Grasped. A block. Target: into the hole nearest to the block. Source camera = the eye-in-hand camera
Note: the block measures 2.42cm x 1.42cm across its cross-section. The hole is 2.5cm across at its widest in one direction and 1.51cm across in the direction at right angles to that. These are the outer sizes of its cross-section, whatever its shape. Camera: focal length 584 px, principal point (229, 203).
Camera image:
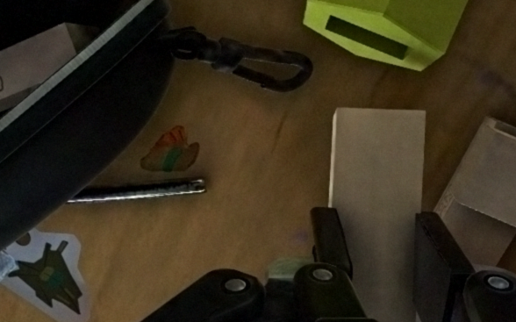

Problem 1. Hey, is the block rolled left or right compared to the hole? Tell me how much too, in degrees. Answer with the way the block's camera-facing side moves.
left, 2.9 deg
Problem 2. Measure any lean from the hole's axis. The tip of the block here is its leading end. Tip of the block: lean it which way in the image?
Right
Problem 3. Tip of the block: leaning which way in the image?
Left
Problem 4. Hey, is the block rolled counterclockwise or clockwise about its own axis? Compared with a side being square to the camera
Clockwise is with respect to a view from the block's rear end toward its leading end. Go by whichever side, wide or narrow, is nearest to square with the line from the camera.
clockwise
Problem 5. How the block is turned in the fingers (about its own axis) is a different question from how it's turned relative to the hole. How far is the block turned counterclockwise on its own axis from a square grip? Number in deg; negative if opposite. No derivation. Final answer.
3.5
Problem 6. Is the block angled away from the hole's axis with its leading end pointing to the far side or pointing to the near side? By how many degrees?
far side, 2.2 deg
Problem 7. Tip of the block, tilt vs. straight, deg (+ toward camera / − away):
-2.2°
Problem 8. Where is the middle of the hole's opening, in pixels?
(367, 38)
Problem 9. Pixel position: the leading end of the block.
(377, 113)
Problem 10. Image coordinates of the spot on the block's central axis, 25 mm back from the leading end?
(372, 199)
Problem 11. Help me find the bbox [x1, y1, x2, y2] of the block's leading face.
[333, 106, 426, 119]
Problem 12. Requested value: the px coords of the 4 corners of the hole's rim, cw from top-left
(329, 14), (414, 48), (402, 60), (324, 28)
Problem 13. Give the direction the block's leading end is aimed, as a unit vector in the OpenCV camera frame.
[0.06, -1.00, 0.03]
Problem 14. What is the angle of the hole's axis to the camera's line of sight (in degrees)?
74.1 deg
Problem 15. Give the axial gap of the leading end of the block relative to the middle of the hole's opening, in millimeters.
18.6 mm
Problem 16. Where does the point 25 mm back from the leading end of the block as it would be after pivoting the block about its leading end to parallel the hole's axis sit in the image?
(342, 193)
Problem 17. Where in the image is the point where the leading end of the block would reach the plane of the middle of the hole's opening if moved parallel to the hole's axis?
(403, 52)
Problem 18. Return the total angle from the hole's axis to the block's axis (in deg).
20.1 deg
